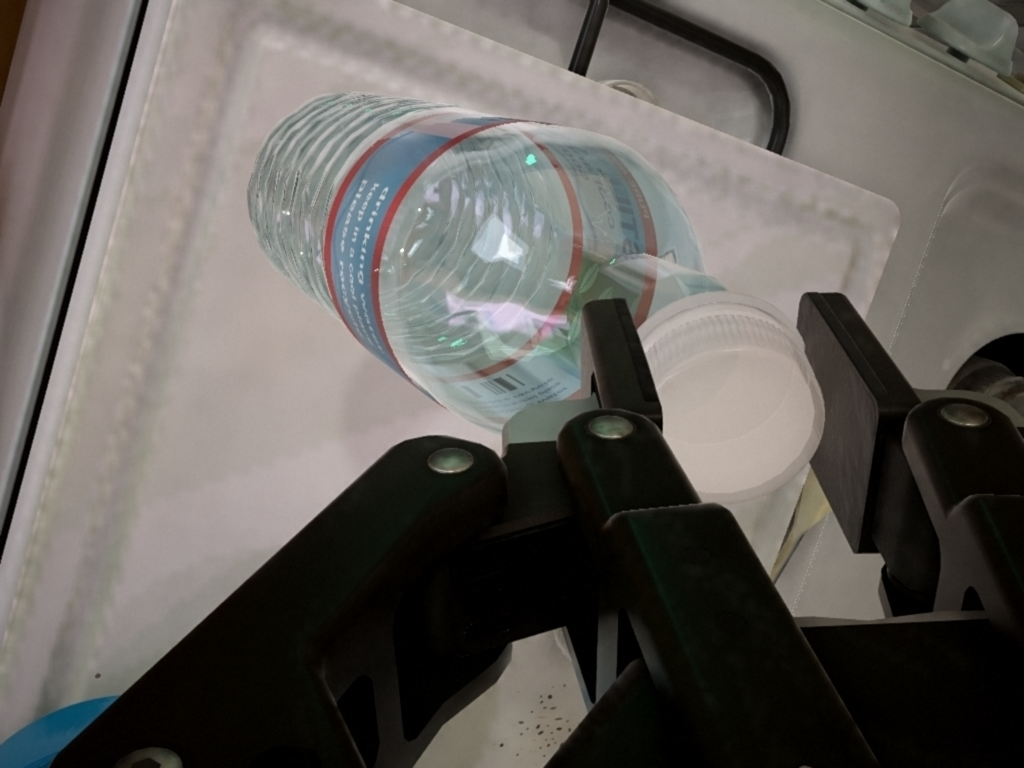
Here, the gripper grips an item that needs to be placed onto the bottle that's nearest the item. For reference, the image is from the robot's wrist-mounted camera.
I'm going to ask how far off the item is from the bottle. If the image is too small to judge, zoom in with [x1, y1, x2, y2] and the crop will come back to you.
[410, 120, 850, 560]
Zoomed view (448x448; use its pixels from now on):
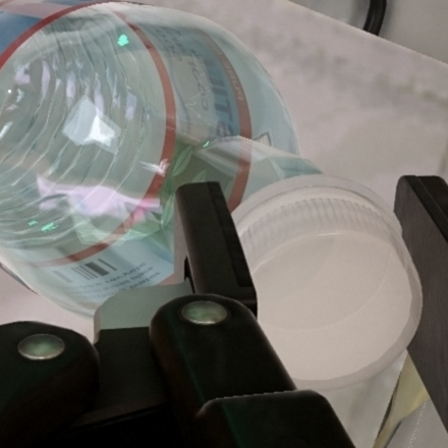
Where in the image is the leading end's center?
(307, 261)
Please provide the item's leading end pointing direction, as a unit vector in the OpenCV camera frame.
[-0.02, -0.51, 0.86]
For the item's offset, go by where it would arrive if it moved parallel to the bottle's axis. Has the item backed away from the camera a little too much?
No
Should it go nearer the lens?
No
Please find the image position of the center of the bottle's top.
(274, 231)
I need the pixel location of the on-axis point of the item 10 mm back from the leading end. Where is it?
(319, 297)
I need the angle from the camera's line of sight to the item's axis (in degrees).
31.9°
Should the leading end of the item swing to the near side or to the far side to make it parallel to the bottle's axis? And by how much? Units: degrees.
near side, 15.1°
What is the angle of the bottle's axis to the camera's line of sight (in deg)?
36.1°
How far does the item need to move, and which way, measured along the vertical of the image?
2.2 mm toward the top
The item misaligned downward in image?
Yes
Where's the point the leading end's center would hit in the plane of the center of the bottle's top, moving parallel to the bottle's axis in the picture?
(251, 235)
